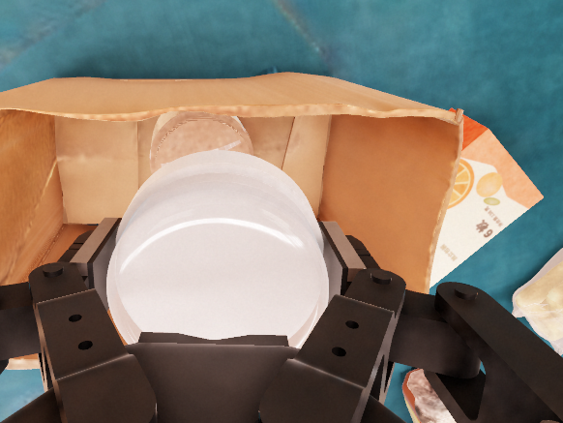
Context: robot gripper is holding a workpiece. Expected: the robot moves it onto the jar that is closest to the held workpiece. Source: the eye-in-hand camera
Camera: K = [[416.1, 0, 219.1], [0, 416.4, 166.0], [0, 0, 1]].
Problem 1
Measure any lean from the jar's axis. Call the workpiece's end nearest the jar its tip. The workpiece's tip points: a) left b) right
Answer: b

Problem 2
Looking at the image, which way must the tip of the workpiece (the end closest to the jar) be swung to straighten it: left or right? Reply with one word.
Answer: left

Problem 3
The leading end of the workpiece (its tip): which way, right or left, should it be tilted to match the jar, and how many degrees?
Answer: Left, 8°

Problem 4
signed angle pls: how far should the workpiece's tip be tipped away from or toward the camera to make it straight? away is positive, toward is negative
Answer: -3°

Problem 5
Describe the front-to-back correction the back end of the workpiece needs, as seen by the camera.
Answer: Leaning away from the camera

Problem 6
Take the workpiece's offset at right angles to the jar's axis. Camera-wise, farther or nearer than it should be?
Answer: Nearer
